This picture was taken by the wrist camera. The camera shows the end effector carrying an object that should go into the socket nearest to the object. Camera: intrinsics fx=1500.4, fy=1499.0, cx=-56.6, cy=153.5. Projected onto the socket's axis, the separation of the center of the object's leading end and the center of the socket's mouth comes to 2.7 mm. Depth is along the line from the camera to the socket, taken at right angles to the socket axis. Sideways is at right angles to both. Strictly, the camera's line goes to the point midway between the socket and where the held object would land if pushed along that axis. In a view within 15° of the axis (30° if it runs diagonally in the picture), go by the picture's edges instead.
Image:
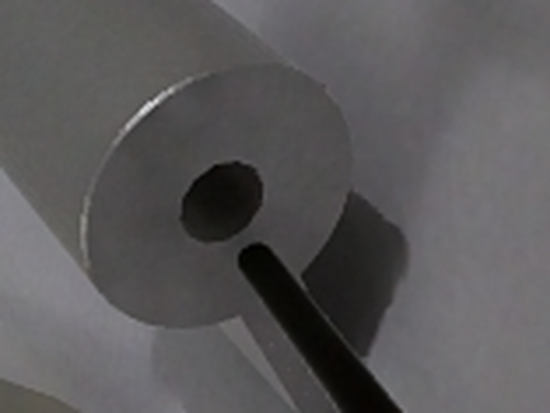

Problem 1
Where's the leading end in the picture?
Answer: (252,256)

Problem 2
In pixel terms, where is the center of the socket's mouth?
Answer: (222,202)

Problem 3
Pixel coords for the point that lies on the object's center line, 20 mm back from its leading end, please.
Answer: (322,348)

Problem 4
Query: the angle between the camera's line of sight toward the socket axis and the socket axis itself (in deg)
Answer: 42.5

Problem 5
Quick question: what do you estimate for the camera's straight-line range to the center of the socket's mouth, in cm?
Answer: 17.8 cm

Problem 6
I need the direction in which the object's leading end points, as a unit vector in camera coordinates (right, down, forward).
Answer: [-0.19, -0.43, 0.88]

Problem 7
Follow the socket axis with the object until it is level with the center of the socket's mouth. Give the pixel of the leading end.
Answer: (241,244)

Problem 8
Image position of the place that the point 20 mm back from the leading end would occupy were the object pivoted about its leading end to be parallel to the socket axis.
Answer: (346,351)

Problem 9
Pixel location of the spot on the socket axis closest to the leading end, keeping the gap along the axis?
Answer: (233,214)

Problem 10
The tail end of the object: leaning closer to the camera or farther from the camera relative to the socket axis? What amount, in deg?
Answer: 7.4° closer

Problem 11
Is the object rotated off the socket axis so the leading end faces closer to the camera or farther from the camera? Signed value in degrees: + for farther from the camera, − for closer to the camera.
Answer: 7.4

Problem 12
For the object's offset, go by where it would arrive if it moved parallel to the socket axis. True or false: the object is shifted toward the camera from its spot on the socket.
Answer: False

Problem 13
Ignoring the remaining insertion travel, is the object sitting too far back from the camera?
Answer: Yes.
